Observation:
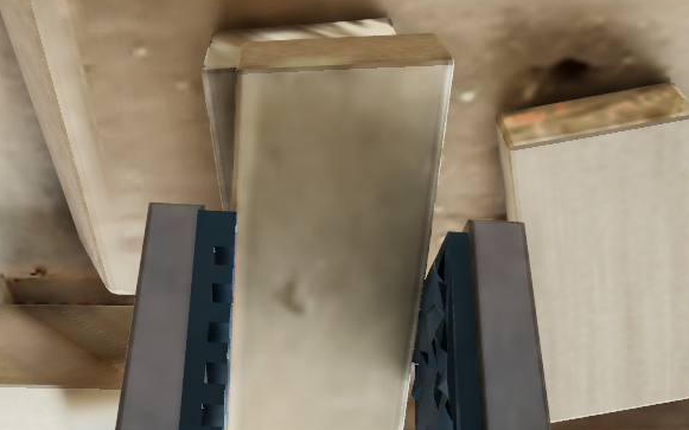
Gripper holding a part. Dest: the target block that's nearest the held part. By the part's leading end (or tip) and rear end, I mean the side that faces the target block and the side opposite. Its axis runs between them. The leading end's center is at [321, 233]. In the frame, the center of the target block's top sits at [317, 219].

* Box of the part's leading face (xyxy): [227, 32, 436, 415]
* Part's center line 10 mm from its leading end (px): [324, 270]
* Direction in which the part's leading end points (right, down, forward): [0.02, -0.35, 0.94]
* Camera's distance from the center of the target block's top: 12.5 cm
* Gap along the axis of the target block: 3.5 mm
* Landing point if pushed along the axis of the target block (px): [321, 219]
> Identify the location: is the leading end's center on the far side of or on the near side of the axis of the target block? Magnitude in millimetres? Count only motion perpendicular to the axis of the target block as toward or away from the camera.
Far side, 0.1 mm
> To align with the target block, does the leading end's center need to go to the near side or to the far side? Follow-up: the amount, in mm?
Near side, 0.1 mm
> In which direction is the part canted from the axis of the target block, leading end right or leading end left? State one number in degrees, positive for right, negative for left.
-1
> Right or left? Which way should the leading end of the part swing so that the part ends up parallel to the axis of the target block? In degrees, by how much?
Right, 1°
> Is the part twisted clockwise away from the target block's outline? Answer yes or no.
Yes
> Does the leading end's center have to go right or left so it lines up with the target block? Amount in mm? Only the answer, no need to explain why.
Left, 0.5 mm
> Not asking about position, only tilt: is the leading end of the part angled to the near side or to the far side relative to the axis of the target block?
Far side
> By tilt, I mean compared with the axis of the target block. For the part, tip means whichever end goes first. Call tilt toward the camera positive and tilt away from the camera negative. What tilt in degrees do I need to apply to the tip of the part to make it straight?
+6°
